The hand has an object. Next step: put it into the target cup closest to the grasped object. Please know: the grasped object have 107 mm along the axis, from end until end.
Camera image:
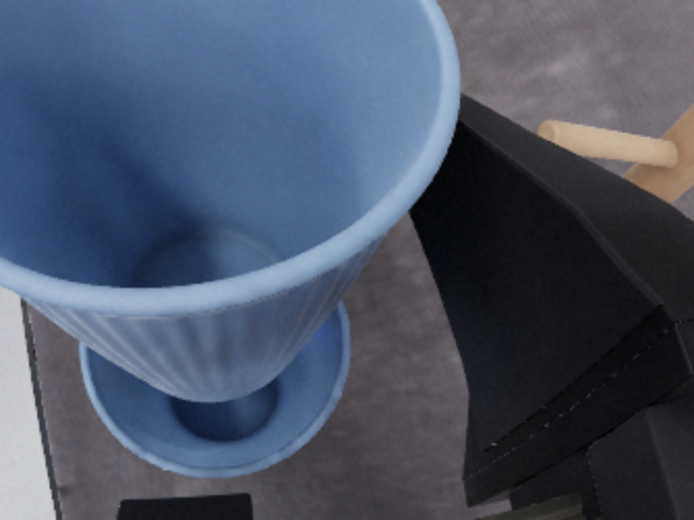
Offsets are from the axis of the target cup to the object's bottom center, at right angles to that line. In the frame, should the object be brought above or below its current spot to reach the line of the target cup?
Below
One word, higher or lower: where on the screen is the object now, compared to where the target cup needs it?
higher
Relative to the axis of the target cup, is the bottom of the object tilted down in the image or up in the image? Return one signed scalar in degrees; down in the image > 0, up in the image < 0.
+6
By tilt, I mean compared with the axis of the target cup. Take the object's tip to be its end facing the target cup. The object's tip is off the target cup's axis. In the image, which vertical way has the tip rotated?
Down
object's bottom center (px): (210, 311)
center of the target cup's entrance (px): (214, 339)
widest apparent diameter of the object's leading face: 187 px
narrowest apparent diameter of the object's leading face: 173 px
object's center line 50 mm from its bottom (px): (196, 228)
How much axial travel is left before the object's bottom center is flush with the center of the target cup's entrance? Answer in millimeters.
Hard to tell when looking along the axis: roughly 1 to 20 mm. A look from the side would help.
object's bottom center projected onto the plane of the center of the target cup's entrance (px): (211, 314)
